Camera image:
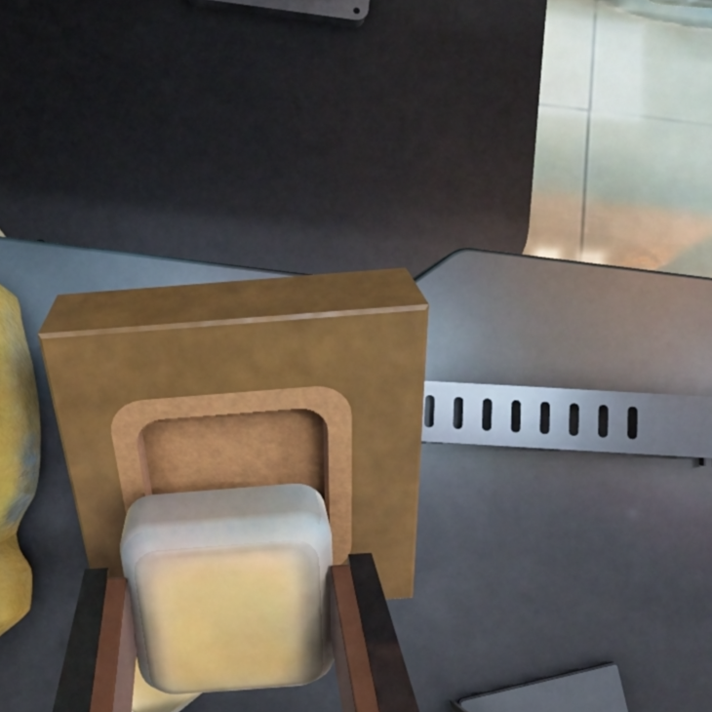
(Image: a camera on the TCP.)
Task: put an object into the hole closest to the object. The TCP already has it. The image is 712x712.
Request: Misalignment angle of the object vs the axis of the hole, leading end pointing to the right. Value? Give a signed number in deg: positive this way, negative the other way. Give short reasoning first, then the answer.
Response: Leading end at (230, 569)
10 mm back along its center line: (231, 607)
If it were straight, that would be at (231, 613)
The difference has a component of 0.2 px to the right
At about 6.11 px/mm, that's 0.2 / 6.11 = 0.0 mm
Its back end leans asin(0.0 / 10) = 0° that way
Final answer: 0

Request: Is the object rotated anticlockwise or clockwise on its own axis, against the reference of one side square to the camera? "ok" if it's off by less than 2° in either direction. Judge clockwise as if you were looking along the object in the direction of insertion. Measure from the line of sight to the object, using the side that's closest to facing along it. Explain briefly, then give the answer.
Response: Across its leading end, its midline runs from (135, 576) to (326, 562)
Square to the camera, that would run from (134, 571) to (326, 567)
So it's rolled about 3° anticlockwise
Final answer: Anticlockwise

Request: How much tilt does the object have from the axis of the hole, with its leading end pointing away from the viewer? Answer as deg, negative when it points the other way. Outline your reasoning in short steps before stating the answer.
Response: If it were straight, the object would be seen about 44° from end-on
It's seen about 37° from end-on
Its back end leans 44 - 37 = 7° toward the viewer, so its leading end points away from the viewer
Final answer: +7

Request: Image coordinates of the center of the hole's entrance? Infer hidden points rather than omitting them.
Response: (236, 492)

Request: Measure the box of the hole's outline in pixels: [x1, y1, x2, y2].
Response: [132, 406, 330, 567]

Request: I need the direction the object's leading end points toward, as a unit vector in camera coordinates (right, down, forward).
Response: [0.00, -0.36, 0.93]

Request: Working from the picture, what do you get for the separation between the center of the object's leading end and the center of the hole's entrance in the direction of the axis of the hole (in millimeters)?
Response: 21.8

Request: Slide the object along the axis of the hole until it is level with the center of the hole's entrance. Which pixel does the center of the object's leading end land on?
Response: (229, 492)
